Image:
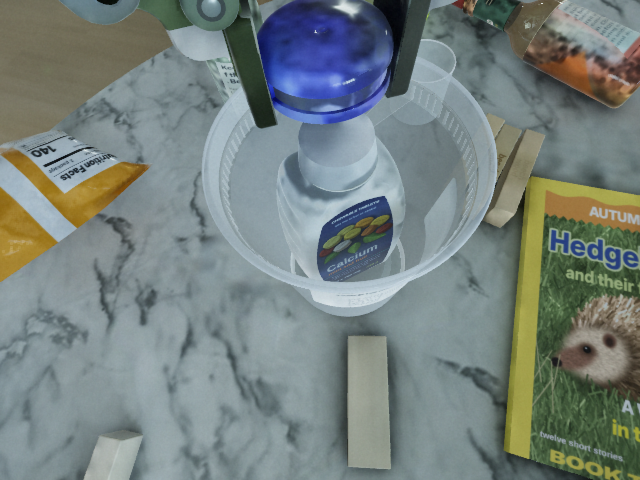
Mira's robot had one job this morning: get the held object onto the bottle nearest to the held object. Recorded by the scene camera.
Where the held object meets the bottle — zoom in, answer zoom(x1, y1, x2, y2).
zoom(210, 0, 460, 250)
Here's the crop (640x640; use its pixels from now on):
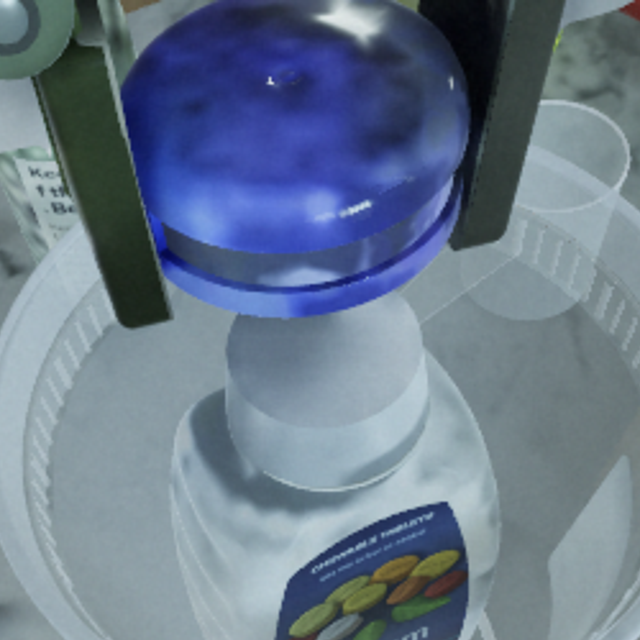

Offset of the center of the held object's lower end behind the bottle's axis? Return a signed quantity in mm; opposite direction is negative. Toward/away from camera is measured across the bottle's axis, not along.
-1

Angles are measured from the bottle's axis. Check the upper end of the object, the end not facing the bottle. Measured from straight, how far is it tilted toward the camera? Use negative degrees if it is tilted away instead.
-4°

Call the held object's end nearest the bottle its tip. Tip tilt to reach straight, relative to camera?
4° away from the camera.

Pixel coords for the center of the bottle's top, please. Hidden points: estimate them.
(323, 344)

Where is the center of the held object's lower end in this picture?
(296, 197)

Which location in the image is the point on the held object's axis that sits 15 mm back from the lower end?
(288, 79)

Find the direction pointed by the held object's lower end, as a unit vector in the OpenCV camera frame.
[0.08, 0.44, 0.89]

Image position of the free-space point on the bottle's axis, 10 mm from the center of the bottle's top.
(320, 299)

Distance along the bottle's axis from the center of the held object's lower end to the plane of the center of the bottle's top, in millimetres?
30 mm

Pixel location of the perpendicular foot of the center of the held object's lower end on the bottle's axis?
(314, 186)

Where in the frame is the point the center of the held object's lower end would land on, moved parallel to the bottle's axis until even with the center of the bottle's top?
(308, 353)

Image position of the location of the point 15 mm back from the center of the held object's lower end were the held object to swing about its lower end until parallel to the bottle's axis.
(287, 86)
